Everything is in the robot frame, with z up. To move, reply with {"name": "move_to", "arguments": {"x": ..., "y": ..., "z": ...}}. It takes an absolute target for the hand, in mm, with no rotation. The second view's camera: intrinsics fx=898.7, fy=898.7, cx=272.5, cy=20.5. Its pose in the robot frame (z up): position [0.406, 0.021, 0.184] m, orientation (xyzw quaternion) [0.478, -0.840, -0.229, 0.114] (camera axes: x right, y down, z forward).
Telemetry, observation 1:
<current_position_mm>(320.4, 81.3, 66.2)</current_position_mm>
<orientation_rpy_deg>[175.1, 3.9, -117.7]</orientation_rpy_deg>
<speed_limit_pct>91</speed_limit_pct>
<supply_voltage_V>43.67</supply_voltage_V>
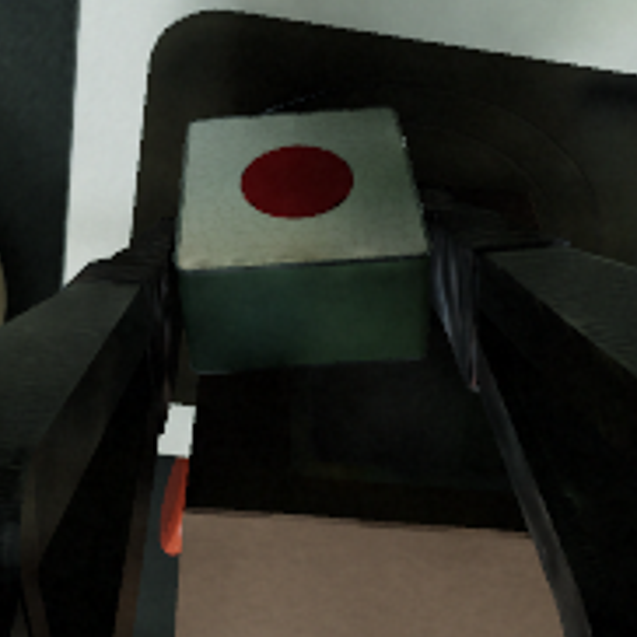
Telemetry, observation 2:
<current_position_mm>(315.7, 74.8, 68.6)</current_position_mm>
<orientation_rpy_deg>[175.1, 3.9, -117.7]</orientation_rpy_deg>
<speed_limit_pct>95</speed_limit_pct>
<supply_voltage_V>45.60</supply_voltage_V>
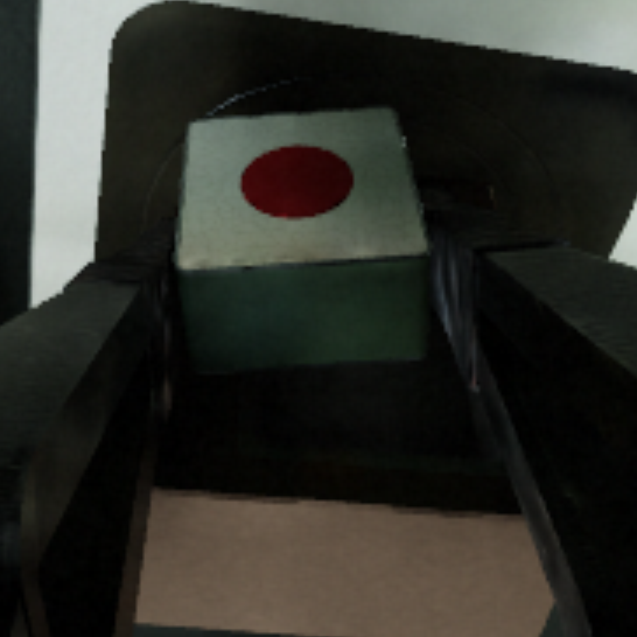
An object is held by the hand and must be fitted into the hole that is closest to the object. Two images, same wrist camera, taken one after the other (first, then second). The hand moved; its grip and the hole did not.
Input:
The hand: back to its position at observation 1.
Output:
{"name": "move_to", "arguments": {"x": 320.4, "y": 81.3, "z": 66.2}}
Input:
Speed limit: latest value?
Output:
95%
